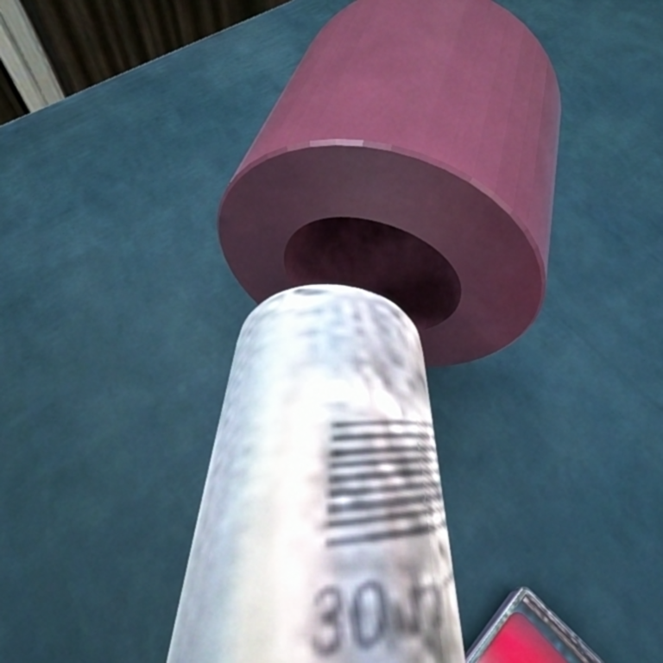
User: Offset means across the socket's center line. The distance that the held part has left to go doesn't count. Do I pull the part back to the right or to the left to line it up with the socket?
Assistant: right

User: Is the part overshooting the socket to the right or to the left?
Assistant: left

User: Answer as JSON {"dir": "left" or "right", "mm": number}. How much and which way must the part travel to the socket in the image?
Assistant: {"dir": "right", "mm": 4}

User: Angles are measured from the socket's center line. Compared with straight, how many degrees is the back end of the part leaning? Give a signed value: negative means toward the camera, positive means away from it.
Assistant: -11.9°

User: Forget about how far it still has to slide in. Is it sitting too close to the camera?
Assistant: No

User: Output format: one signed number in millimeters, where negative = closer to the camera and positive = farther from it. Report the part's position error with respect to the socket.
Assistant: 1

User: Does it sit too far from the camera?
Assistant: Yes.

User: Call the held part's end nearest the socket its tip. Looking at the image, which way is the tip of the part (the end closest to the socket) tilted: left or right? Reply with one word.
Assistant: left

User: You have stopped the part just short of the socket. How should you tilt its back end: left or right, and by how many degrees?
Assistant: Left, 13.0°
